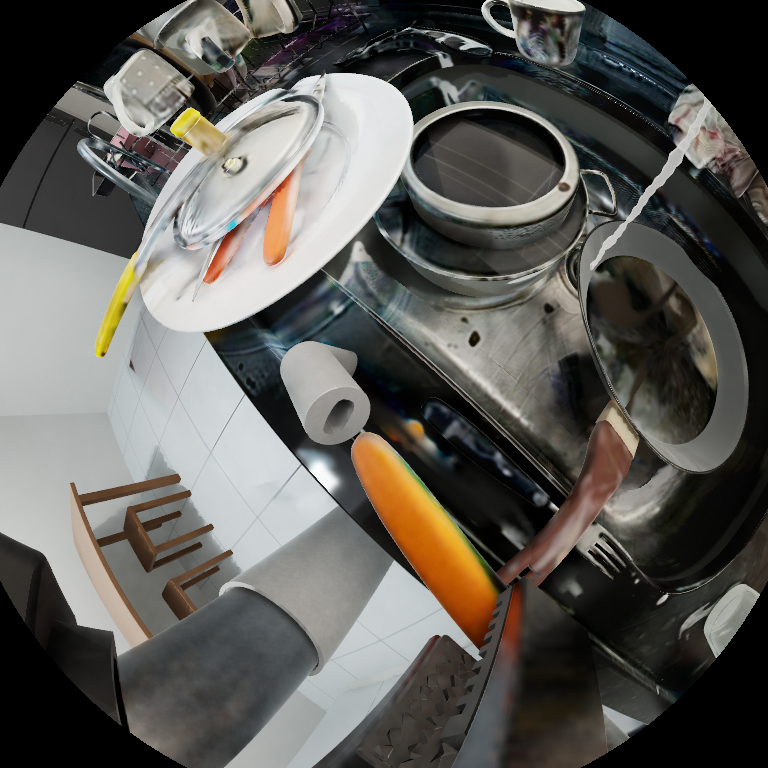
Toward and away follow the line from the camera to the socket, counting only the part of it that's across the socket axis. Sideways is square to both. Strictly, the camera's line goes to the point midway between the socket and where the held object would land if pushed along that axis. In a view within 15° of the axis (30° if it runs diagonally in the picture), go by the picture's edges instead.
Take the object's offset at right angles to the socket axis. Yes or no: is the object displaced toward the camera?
Yes
